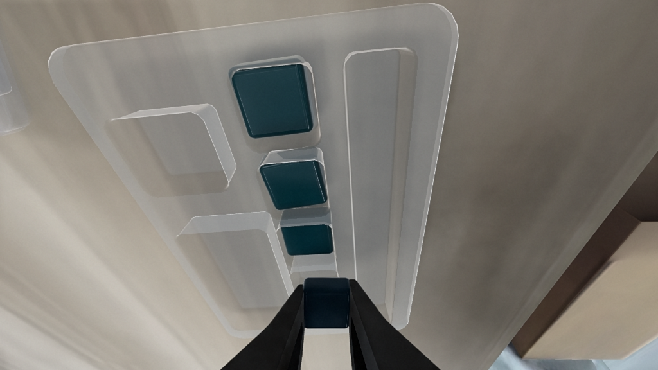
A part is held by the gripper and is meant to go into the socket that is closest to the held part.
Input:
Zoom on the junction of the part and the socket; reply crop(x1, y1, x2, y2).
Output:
crop(270, 220, 390, 340)
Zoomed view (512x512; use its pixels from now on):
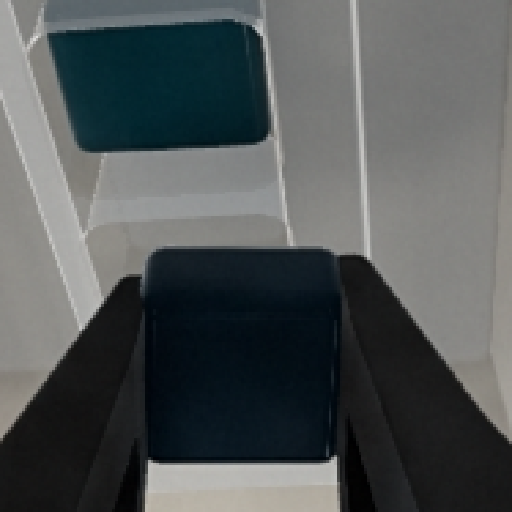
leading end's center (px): [241, 318]
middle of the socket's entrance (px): [195, 285]
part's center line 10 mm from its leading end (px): [242, 392]
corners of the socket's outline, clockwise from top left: [76, 226], [288, 214], [302, 338], [113, 348]
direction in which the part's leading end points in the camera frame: [-0.02, -0.28, 0.96]
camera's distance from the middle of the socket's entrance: 12.3 cm
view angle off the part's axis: 41 degrees
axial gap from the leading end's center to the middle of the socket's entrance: 4 mm
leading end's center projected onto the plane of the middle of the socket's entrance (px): [241, 284]
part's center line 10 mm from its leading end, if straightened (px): [240, 413]

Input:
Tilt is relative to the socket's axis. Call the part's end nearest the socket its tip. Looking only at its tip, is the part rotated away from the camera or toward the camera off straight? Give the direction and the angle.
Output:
Away from the camera, 18°

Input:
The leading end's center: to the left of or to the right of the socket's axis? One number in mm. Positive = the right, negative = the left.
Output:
+5

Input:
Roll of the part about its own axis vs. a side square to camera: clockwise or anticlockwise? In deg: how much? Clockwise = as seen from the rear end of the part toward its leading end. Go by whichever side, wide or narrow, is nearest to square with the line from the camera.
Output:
clockwise, 2 degrees

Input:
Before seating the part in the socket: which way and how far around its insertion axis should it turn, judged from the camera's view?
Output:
counterclockwise 7°

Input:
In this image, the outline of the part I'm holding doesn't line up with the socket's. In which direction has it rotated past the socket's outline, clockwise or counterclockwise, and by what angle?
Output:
Clockwise, 7°.
